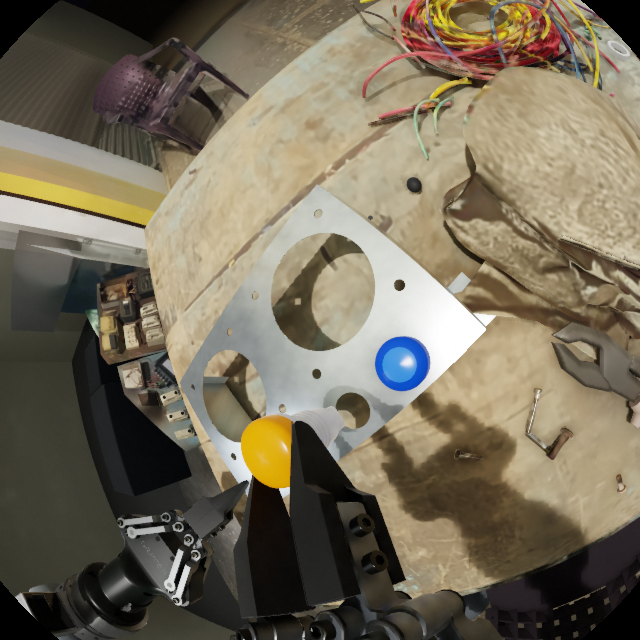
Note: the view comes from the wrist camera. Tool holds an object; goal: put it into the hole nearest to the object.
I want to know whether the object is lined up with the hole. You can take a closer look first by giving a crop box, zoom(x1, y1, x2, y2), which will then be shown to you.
zoom(270, 360, 400, 490)
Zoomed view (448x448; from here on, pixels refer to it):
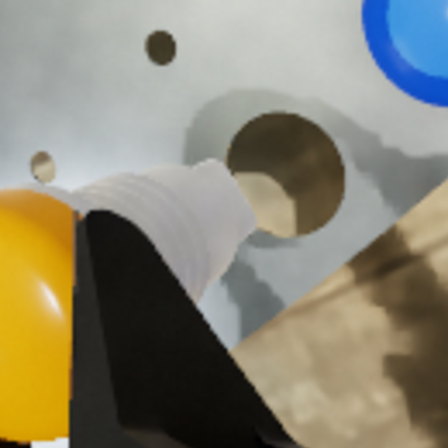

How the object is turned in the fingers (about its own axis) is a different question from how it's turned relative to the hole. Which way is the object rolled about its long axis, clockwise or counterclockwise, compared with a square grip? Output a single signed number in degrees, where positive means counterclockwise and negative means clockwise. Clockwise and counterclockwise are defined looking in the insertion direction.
-14

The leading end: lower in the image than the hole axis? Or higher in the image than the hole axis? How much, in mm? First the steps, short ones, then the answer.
Leading end at [207, 208], hole at [283, 175]
Gap along the axis ≈ 25.3 mm
Pushed straight in, it lands at [278, 167]
Its miss has a component of 7.2 px up in the image
Scale that way ≈ 5.83 px/mm
Offset = 7.2 / 5.83 = 1.2 mm
=> 1.2 mm higher
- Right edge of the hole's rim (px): [346, 182]
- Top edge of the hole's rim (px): [284, 111]
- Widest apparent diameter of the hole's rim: 130 px
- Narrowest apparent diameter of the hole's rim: 117 px
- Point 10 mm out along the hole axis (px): [258, 191]
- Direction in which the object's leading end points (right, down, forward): [0.48, 0.03, 0.88]
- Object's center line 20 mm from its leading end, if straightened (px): [133, 249]
